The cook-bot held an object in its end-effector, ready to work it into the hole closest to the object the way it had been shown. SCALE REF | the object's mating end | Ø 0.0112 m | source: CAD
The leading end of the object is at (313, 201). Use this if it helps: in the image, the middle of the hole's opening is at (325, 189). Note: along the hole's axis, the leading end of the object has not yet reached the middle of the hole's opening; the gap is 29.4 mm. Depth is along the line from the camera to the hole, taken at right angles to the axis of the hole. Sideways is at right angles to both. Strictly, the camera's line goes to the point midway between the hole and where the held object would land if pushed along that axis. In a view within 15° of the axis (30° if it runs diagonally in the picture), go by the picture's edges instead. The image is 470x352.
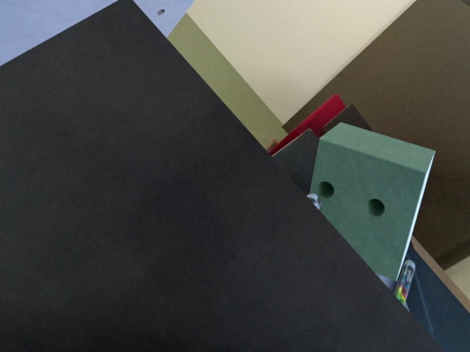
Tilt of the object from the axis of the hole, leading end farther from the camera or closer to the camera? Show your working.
If it were straight, the object would be seen about 36° from end-on
It's seen about 22° from end-on
Its back end leans 36 - 22 = 14° closer to the camera, so its leading end points farther from the camera
Answer: farther
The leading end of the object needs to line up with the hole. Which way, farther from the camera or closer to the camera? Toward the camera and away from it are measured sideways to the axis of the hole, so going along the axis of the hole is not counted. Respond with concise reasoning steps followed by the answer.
Leading end at (313, 201), hole at (325, 189)
Gap along the axis ≈ 29.4 mm
Pushed straight in, it lands at (330, 182)
Its miss has a component of 9.0 px closer to the camera
Scale that way ≈ 1.23 px/mm
Offset = 9.0 / 1.23 = 7.3 mm
Answer: farther
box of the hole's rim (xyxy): [317, 181, 334, 198]
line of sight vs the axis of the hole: 34 degrees
